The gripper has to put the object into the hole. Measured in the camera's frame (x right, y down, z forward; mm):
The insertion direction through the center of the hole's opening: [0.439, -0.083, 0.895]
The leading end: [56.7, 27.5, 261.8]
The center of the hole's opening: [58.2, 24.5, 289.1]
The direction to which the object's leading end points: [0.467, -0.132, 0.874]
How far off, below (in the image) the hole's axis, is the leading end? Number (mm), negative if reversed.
0.5
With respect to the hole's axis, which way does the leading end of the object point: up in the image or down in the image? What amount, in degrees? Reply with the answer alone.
up, 3°
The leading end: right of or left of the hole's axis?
right
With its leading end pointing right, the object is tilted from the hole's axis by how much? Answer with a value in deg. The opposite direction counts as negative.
2
